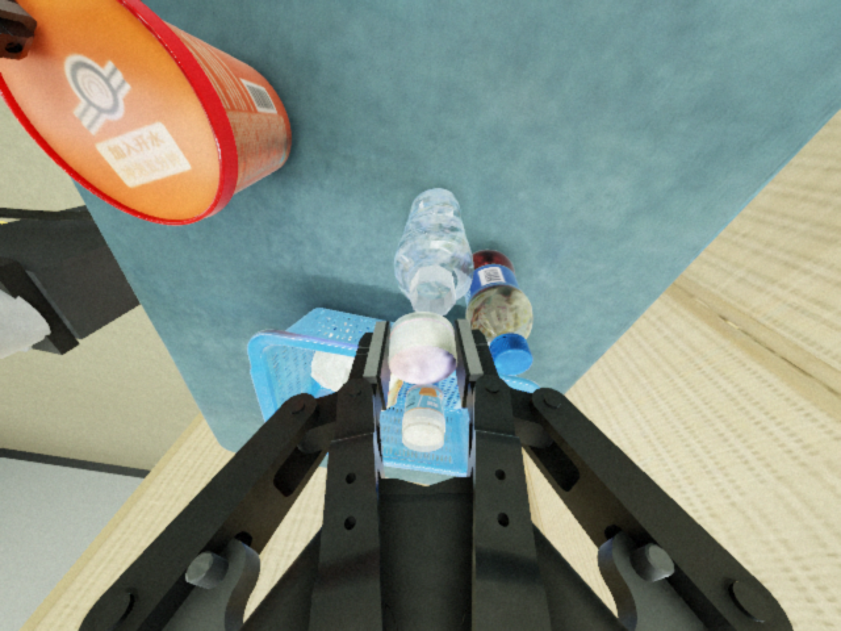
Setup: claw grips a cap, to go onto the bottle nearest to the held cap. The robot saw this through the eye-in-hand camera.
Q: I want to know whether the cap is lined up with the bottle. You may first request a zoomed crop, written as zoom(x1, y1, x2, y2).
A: zoom(340, 250, 480, 390)
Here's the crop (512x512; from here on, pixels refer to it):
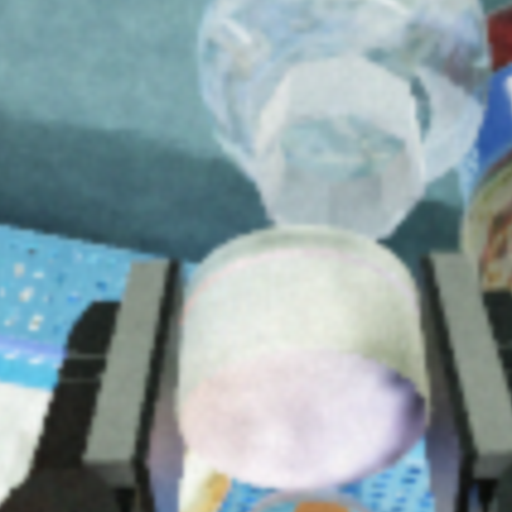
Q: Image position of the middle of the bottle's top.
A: [339, 179]
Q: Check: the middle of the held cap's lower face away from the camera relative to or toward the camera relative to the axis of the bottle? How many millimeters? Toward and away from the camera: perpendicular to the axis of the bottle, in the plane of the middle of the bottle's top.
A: Away, 6.4 mm
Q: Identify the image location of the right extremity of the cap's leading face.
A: [416, 306]
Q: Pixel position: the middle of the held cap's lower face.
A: [300, 306]
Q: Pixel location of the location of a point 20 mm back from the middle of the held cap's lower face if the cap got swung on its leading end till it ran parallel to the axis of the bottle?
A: [291, 414]
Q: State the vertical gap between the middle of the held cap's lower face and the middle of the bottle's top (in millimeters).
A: 23.1 mm
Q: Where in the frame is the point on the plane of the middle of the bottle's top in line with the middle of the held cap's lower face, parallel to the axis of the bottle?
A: [308, 211]
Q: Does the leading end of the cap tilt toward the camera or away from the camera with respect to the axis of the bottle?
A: Toward
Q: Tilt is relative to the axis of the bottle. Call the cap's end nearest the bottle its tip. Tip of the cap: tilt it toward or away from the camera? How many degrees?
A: Away, 7°
